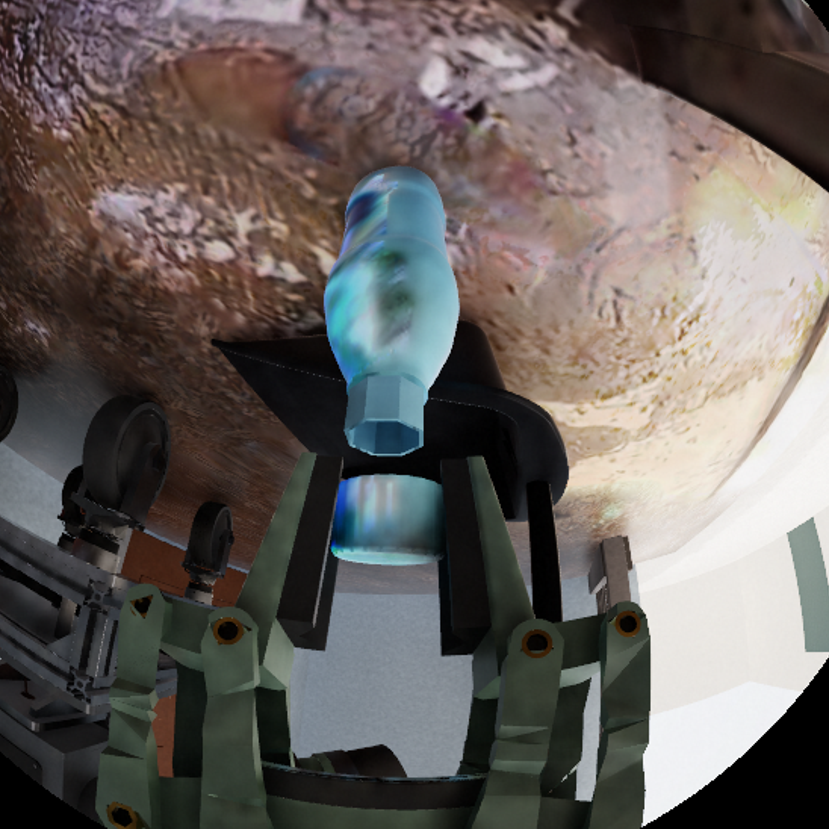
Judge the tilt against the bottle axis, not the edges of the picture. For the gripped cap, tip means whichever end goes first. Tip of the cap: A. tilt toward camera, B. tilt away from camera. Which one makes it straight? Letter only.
B
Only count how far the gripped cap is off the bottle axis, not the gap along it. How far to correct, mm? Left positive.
2.8 mm
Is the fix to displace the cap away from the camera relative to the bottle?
Yes
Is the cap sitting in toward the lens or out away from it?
in
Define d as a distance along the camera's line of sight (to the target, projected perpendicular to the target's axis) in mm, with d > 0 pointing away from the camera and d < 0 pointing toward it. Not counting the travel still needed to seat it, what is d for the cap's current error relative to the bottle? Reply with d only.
-3.4
